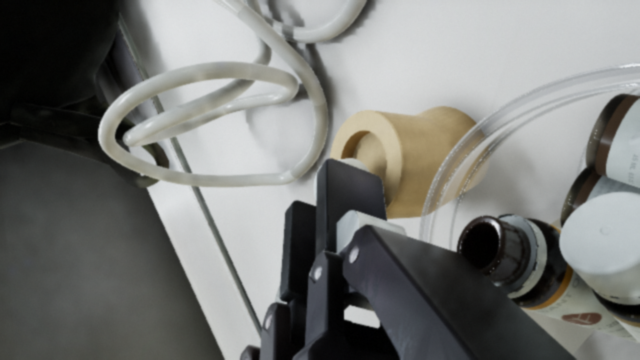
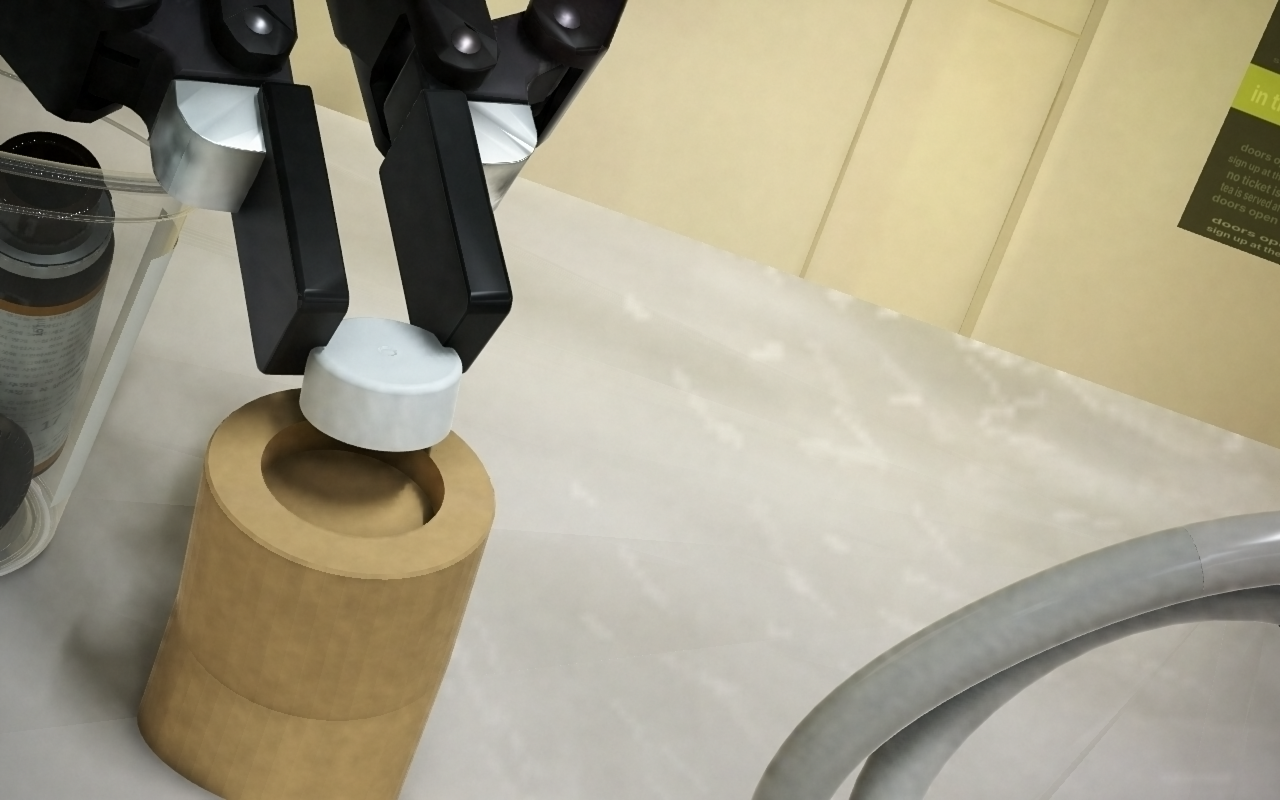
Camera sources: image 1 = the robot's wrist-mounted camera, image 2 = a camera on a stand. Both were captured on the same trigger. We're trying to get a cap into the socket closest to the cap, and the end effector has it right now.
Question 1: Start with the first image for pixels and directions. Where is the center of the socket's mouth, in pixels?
x=362, y=165
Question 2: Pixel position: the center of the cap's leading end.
x=352, y=187
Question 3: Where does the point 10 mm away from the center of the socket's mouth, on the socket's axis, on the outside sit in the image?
x=341, y=164
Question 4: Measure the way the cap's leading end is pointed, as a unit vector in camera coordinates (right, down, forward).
[0.75, -0.12, 0.65]
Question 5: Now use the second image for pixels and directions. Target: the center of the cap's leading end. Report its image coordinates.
x=376, y=412
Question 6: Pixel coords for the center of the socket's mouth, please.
x=353, y=475
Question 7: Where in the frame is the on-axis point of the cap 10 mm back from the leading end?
x=387, y=350
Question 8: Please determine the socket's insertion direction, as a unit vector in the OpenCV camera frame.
[-0.27, 0.78, 0.56]
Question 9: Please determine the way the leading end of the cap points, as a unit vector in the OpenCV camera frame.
[-0.23, 0.87, 0.45]
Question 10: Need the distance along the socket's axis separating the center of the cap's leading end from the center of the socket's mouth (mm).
5
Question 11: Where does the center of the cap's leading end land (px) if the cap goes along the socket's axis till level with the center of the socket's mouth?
x=368, y=441
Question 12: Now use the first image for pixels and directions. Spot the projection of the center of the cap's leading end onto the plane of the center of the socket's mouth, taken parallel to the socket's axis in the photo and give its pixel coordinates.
x=363, y=187
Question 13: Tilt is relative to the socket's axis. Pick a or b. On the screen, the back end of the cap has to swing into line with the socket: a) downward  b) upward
b
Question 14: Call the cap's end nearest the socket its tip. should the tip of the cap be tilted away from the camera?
no
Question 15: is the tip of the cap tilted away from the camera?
yes
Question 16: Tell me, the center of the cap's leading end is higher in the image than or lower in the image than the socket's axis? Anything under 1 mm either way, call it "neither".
lower
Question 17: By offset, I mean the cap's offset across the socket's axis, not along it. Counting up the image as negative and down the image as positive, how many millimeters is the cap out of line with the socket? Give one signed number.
+8 mm
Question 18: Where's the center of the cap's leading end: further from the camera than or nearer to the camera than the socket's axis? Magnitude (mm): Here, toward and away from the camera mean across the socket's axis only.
1 mm nearer
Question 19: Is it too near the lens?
Yes
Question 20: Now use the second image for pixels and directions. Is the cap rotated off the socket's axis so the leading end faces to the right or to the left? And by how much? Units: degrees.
3 degrees right
